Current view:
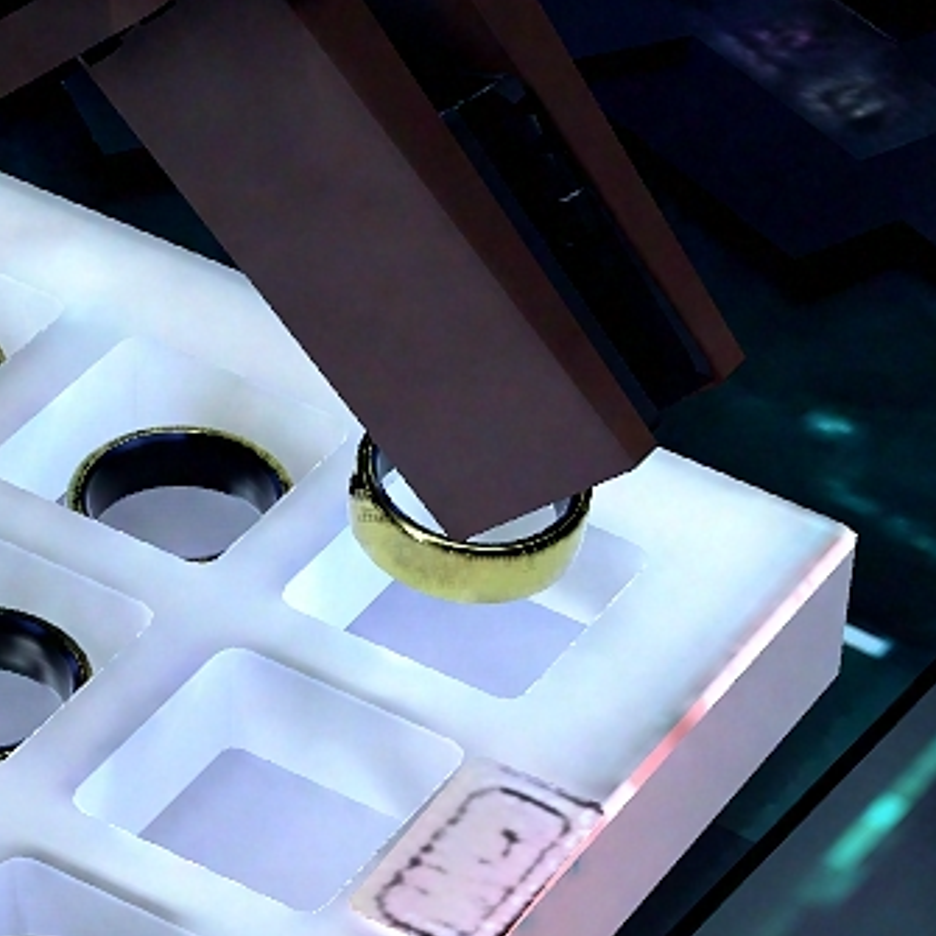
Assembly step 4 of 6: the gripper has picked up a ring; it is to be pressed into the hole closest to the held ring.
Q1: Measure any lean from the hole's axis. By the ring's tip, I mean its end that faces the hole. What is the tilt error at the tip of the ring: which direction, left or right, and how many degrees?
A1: Left, 6°
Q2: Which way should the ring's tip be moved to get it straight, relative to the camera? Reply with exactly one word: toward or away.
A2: toward
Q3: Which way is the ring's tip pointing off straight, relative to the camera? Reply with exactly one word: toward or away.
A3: away
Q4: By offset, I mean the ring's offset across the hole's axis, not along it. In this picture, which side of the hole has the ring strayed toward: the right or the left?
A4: It has strayed toward the left.
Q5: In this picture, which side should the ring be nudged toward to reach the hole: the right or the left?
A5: It should be nudged toward the right.
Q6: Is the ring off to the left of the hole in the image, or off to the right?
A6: It's off to the left.
